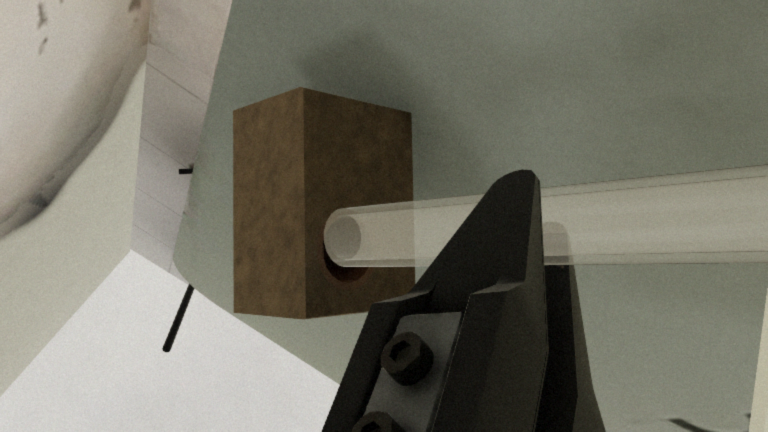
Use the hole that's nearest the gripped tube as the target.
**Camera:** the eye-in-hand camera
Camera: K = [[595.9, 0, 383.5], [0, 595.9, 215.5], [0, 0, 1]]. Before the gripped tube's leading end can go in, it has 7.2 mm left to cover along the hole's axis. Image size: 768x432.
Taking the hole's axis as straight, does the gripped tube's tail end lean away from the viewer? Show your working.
If it were straight, the gripped tube would be seen about 41° from end-on
It's seen about 45° from end-on
Its tail end leans 45 - 41 = 4° away from the viewer, so its leading end points toward the viewer
So: yes
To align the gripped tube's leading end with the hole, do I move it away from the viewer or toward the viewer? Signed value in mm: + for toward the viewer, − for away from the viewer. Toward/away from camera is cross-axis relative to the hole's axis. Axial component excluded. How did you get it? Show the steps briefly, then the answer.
Leading end at (345, 237), hole at (348, 249)
Gap along the axis ≈ 7.2 mm
Pushed straight in, it lands at (324, 238)
Its miss has a component of 23.2 px toward the viewer
Scale that way ≈ 3.29 px/mm
Offset = 23.2 / 3.29 = 7.1 mm
So: -7.1
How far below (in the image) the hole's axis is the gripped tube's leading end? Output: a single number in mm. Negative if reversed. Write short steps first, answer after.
Leading end at (345, 237), hole at (348, 249)
Gap along the axis ≈ 7.2 mm
Pushed straight in, it lands at (324, 238)
Its miss has a component of 12.1 px toward the top of the picture
Scale that way ≈ 4.32 px/mm
Offset = 12.1 / 4.32 = 2.8 mm
So: -2.8
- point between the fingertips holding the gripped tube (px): (528, 198)
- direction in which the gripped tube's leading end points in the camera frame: [-0.75, 0.06, 0.66]
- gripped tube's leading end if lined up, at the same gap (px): (369, 248)
